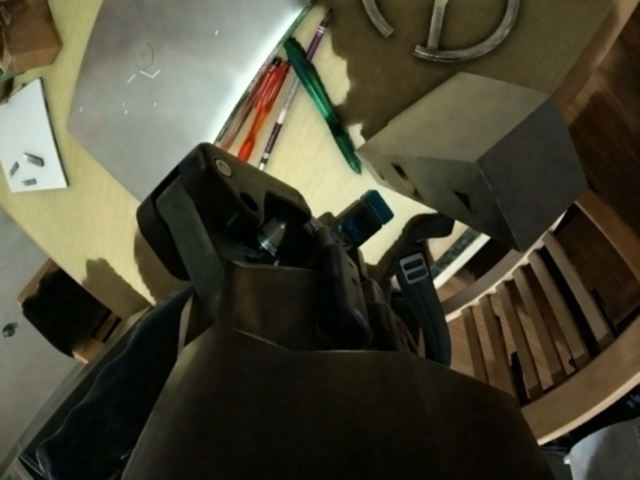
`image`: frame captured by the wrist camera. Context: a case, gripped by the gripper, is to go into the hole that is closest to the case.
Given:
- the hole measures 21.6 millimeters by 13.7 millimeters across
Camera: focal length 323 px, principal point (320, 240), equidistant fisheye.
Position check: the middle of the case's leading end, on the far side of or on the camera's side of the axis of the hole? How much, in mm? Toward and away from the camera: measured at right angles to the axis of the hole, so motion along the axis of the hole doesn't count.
Can't tell exactly from this view: somewhere between 8.0 mm to the camera's side and 4.0 mm to the far side. A closer look or another angle would help.
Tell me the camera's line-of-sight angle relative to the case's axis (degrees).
75 degrees
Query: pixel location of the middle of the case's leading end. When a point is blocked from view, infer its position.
(383, 201)
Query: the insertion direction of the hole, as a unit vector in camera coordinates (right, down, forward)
[0.78, -0.62, -0.12]
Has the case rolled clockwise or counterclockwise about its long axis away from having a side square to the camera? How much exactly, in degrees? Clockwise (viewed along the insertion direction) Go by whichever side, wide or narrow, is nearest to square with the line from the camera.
clockwise, 16 degrees
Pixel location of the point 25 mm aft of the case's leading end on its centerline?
(347, 231)
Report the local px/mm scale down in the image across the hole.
1.8
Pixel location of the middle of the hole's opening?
(407, 181)
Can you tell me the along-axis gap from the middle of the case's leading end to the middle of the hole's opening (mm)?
17.7 mm
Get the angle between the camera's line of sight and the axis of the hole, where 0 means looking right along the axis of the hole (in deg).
78 degrees
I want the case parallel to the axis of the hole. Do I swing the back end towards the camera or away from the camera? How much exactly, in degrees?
away, 9 degrees
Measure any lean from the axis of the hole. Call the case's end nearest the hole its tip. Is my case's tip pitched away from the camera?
Yes.
